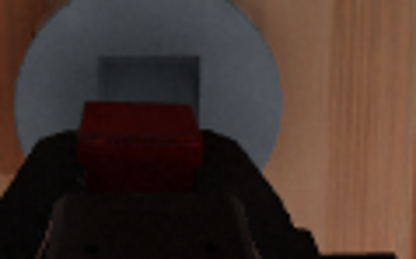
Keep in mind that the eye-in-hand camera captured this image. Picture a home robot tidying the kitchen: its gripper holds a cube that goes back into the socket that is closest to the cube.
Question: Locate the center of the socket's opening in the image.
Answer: (148, 108)

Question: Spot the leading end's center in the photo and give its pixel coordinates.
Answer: (136, 157)

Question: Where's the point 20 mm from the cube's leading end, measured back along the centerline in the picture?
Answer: (137, 186)

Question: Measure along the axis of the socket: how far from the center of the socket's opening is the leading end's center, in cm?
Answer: Hard to tell from this far: about 2.50 to 4.80 cm. A closer look would help.

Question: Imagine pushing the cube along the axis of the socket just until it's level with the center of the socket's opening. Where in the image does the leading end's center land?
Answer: (134, 114)

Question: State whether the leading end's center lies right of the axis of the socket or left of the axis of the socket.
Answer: left

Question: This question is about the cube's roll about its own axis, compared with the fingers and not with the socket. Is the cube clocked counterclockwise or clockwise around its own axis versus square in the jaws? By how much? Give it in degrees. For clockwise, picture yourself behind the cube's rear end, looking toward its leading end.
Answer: clockwise, 1.7 degrees

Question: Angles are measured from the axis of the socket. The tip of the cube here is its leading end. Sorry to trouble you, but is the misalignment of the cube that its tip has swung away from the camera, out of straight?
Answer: Yes

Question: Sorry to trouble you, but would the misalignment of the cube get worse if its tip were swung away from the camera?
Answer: Yes

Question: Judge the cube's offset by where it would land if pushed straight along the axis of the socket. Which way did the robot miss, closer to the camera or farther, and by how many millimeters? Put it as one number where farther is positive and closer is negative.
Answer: +1.7 mm
